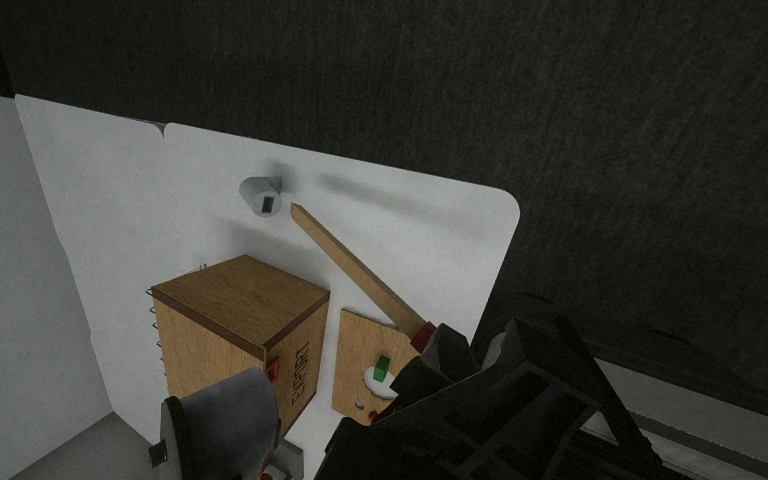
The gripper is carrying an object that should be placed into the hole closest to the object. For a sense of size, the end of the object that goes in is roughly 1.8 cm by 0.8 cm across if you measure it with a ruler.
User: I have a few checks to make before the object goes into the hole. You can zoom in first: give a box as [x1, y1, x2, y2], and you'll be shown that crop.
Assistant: [230, 150, 330, 250]
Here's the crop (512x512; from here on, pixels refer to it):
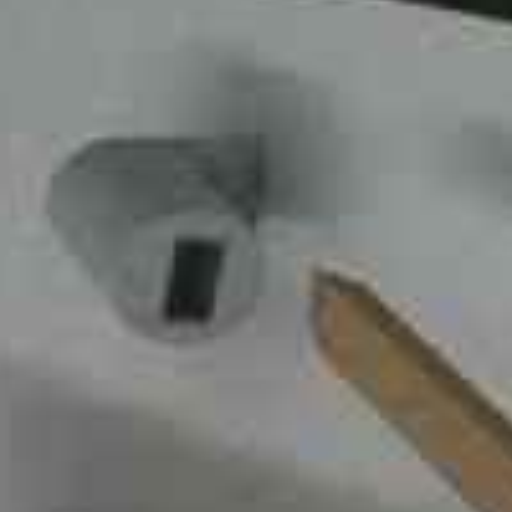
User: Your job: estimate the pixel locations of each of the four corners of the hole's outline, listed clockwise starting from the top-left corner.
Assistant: (178, 241), (224, 244), (208, 318), (162, 318)
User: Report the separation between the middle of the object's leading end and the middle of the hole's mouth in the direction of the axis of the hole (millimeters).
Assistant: 40.6
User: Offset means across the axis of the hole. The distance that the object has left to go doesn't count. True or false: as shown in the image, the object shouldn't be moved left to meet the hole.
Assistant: False
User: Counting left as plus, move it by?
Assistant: 18.8 mm
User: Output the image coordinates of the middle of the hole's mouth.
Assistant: (193, 281)
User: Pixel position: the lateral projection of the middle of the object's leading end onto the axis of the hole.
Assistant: (267, 363)
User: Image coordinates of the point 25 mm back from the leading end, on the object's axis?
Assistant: (368, 345)
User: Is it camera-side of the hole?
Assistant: Yes.
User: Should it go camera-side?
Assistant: No.
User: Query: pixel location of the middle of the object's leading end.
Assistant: (313, 292)
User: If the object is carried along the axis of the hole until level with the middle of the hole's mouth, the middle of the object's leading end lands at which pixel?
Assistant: (236, 214)
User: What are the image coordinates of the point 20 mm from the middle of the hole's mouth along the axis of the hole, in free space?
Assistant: (228, 320)
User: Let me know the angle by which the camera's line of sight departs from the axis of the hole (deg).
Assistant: 36
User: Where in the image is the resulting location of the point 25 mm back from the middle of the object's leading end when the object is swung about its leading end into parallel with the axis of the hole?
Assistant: (367, 345)
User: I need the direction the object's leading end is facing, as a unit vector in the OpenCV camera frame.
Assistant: [-0.68, -0.54, 0.49]
